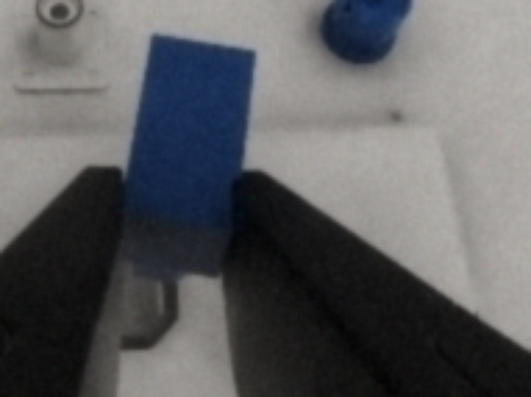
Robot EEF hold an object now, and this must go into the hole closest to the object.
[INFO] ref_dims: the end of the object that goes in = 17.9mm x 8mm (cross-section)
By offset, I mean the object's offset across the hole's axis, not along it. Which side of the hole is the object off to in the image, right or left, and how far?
Right, 4.4 mm
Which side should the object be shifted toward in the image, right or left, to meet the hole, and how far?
Left, 4.4 mm
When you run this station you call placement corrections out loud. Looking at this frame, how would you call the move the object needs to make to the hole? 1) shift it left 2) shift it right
1
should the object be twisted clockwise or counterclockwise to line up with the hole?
counterclockwise
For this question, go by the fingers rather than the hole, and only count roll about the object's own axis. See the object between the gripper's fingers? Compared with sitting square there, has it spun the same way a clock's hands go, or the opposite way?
It has spun the same way as a clock's hands, by 10°.
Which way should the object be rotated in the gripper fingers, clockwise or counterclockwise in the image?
Counterclockwise
